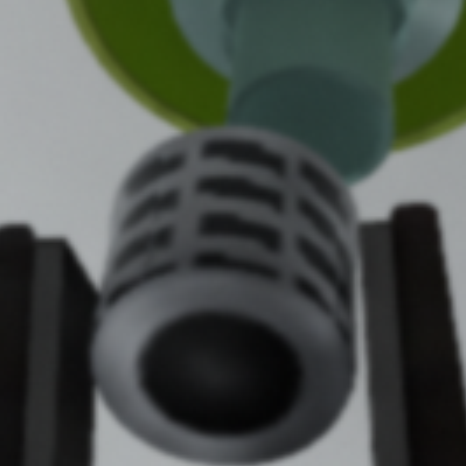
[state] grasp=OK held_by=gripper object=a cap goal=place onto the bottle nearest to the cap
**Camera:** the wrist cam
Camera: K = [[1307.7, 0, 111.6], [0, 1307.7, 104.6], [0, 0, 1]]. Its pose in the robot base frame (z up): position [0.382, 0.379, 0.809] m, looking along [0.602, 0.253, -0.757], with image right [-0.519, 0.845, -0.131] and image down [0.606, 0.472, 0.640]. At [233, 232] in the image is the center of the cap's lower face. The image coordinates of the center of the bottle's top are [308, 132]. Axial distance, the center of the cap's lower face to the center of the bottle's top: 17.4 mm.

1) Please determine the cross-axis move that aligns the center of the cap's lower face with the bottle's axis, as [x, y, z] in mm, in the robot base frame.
[-4.4, 6.5, 0.0]
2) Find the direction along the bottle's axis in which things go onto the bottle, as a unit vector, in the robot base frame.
[0.00, 0.00, -1.00]
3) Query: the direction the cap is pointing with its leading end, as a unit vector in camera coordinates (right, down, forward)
[0.14, -0.50, 0.85]
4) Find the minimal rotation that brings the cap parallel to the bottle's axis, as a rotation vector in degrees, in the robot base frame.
[-5, 8, 0]
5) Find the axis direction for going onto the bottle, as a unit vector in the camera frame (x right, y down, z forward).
[0.13, -0.64, 0.76]
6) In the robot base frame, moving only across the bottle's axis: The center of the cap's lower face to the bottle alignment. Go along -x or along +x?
-x
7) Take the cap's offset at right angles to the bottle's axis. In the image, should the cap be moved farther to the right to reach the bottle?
Yes
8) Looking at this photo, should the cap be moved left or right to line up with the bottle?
It should be moved right.
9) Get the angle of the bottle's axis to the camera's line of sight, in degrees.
41
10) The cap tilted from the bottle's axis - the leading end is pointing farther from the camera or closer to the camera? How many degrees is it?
10 degrees farther
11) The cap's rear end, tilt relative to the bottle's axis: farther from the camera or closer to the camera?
Closer
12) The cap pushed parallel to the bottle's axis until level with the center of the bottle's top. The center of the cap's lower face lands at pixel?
[242, 128]
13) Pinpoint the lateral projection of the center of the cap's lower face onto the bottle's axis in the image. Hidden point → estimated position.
[306, 236]
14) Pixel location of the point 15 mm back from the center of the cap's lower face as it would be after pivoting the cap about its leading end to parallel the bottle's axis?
[225, 337]
